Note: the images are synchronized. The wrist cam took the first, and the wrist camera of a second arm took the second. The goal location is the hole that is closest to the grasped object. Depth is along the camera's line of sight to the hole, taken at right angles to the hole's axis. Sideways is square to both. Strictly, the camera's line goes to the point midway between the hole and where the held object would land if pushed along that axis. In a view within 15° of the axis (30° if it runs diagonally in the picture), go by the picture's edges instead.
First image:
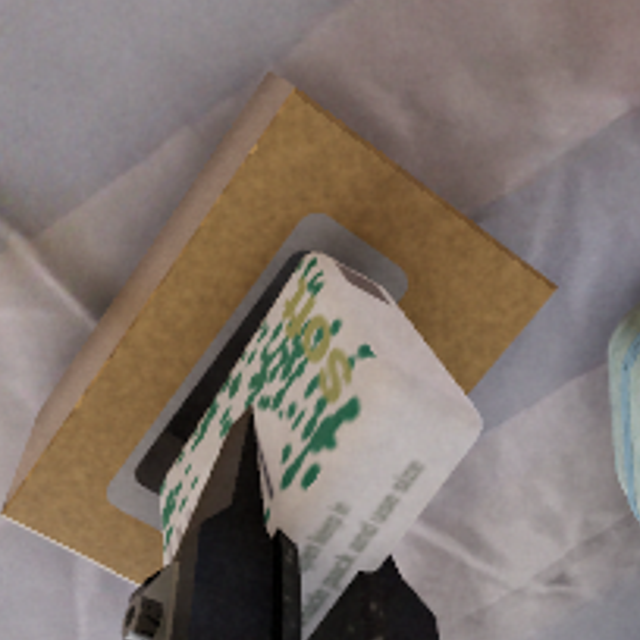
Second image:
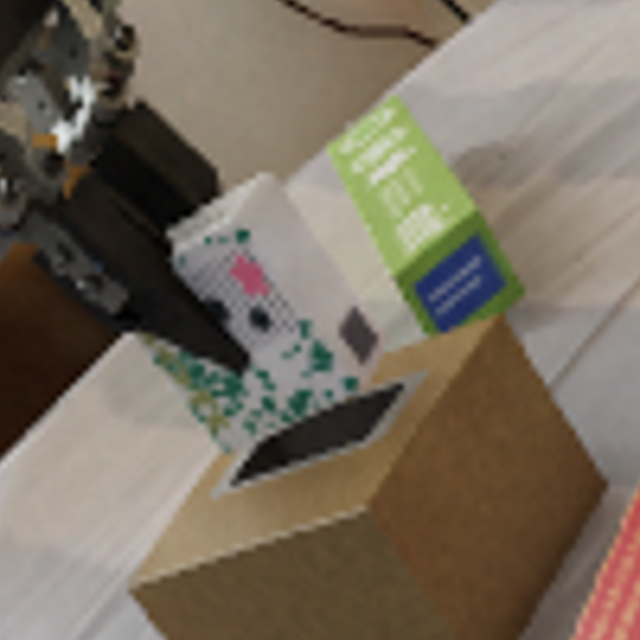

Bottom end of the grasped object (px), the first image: [267, 391]
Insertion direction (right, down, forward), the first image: [-0.09, -0.38, 0.92]
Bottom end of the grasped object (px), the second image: [307, 401]
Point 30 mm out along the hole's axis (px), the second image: [247, 328]
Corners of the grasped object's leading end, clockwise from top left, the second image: [254, 408], [394, 340], [365, 393], [226, 460]
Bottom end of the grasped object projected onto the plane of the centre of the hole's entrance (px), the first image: [263, 374]

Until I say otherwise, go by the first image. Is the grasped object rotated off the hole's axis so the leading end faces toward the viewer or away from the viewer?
Toward

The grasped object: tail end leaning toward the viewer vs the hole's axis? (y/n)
No

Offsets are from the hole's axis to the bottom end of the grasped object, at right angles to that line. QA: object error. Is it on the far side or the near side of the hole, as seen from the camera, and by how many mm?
Near side, 3 mm
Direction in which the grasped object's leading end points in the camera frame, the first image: [-0.15, -0.44, 0.89]

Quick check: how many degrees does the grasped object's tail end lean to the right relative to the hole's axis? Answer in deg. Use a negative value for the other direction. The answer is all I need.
3

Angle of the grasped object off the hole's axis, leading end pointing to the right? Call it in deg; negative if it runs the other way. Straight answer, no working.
-3

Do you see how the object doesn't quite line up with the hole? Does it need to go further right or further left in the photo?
It needs to go further left.

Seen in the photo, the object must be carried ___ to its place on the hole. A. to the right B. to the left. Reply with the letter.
B
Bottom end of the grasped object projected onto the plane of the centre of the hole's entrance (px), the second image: [326, 430]
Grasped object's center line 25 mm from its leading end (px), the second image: [245, 318]
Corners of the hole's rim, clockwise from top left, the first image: [299, 243], [383, 301], [210, 523], [128, 478]
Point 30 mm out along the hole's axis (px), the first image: [265, 466]
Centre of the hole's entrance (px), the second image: [314, 434]

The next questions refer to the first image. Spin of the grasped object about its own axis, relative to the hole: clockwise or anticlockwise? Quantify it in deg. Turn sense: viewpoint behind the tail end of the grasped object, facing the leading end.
5° anticlockwise

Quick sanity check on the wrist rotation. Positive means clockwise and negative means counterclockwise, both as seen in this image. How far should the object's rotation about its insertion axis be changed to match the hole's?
5°
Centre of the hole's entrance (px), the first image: [252, 392]
